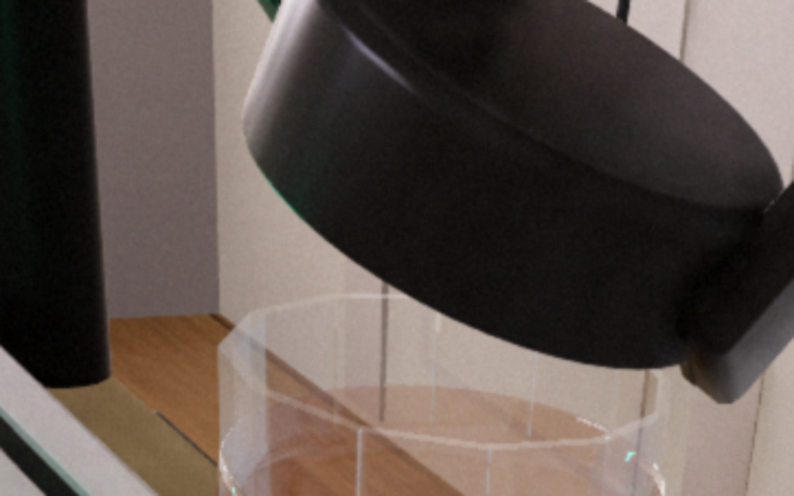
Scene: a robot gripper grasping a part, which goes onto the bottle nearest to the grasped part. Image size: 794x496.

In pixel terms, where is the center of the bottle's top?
x=461, y=363

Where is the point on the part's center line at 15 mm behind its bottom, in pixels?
x=555, y=98

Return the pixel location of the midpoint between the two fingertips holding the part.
x=486, y=224

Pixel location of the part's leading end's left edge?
x=242, y=108

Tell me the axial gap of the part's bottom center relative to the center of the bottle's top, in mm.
13.2 mm

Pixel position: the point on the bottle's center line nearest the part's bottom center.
x=468, y=240

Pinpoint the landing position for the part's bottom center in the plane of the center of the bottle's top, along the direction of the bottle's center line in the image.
x=491, y=339

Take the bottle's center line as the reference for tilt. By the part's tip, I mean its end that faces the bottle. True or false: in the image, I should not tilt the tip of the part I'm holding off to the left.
True

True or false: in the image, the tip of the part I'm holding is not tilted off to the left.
False

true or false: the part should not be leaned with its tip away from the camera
true

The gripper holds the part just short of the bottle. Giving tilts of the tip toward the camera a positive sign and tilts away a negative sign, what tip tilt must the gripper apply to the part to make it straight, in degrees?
+11°

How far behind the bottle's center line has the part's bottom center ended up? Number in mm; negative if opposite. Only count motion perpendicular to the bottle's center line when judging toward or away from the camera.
8.8

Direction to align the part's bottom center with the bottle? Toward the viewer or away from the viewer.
Toward
